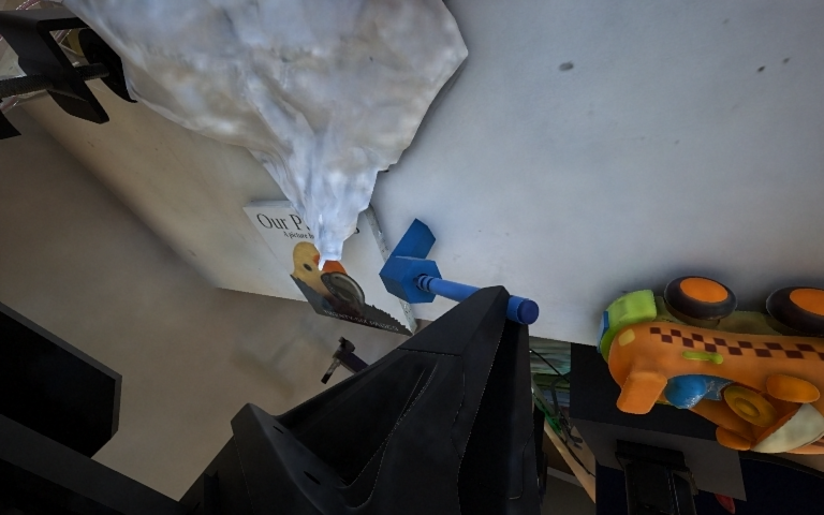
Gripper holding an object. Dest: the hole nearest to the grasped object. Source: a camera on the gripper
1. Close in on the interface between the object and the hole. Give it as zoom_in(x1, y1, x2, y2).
zoom_in(360, 240, 470, 350)
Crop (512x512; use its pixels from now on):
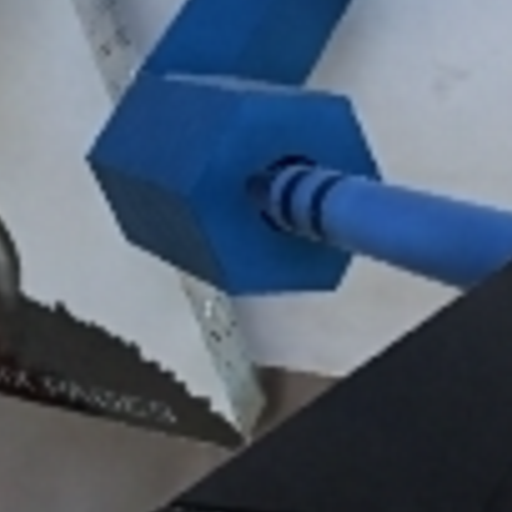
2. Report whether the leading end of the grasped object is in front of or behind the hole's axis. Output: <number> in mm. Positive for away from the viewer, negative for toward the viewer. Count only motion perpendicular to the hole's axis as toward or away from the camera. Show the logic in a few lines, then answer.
Leading end at [256, 186], hole at [292, 194]
Gap along the axis ≈ 0.8 mm
Pushed straight in, it lands at [253, 185]
Its miss has a component of 40.3 px toward the viewer
Scale that way ≈ 6.93 px/mm
Offset = 40.3 / 6.93 = 5.8 mm
Answer: -5.8
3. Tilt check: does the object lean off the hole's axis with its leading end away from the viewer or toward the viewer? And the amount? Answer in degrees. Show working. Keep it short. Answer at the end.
If it were straight, the object would be seen about 28° from end-on
It's seen about 25° from end-on
Its back end leans 28 - 25 = 3° toward the viewer, so its leading end points away from the viewer
Answer: 3° away
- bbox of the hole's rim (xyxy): [257, 155, 326, 233]
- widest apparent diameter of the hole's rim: 80 px
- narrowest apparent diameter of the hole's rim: 69 px
